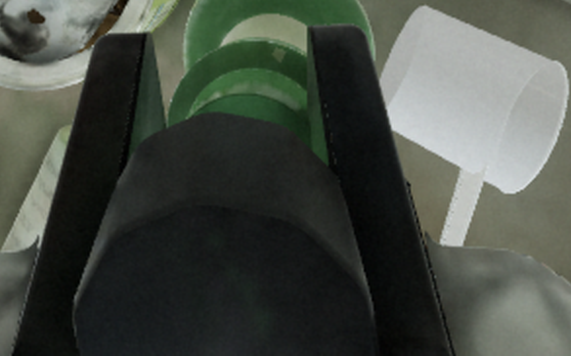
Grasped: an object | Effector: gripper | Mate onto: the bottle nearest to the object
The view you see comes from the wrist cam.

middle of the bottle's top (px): (247,173)
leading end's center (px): (228,223)
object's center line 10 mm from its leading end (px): (223,302)
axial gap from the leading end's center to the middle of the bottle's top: 0.0220 m
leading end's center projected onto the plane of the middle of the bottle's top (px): (249,146)

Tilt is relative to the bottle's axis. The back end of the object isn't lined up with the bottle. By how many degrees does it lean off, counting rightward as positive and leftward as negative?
+7°

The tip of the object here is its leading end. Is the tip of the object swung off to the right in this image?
No.

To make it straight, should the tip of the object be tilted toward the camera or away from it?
The tip should be tilted 8° away from the camera.

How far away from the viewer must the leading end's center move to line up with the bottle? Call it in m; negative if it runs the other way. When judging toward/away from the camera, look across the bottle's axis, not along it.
0.0033

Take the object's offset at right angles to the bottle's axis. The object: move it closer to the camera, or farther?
Farther
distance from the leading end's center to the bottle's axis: 0.0033 m
